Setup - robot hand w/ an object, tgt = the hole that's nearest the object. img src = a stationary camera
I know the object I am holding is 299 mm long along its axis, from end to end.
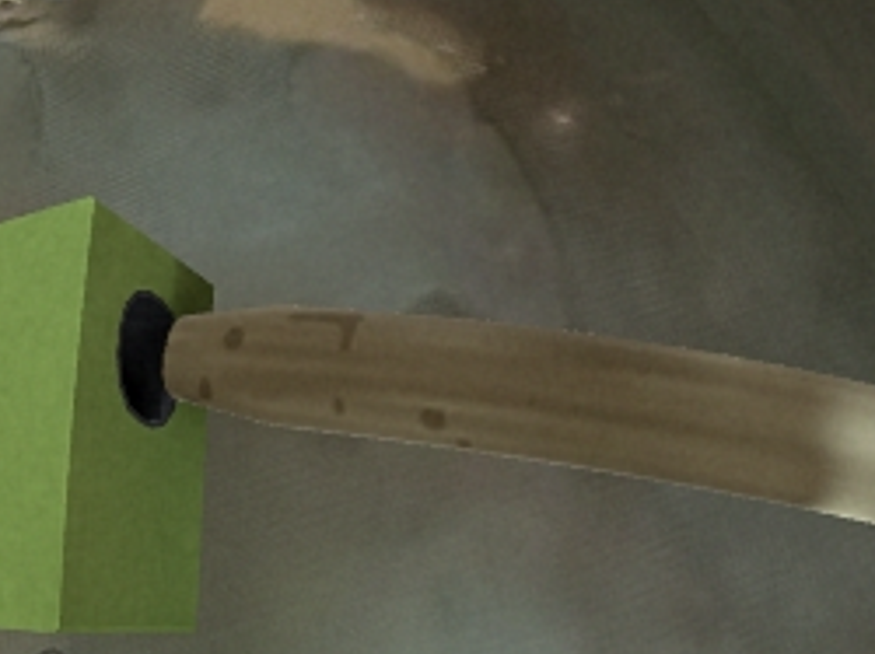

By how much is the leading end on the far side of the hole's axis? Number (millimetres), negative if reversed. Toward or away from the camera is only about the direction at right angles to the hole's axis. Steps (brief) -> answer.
Leading end at (183, 358), hole at (150, 358)
Gap along the axis ≈ 3.7 mm
Pushed straight in, it lands at (166, 360)
Its miss has a component of 14.9 px further from the camera
Scale that way ≈ 2.86 px/mm
Offset = 14.9 / 2.86 = 5.2 mm
So: 5.2
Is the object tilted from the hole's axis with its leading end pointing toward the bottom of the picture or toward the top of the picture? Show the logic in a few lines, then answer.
Leading end at (183, 358)
50 mm back along its center line: (452, 379)
If it were straight, that would be at (455, 332)
The difference has a component of 46.9 px toward the bottom of the picture
At about 6.24 px/mm, that's 46.9 / 6.24 = 7.5 mm
Its tail end leans asin(7.5 / 50) = 9° that way, so its leading end points toward the top of the picture
So: up
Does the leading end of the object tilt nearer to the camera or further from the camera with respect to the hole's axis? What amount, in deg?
further, 3°
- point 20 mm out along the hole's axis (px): (251, 346)
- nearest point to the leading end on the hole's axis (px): (168, 356)
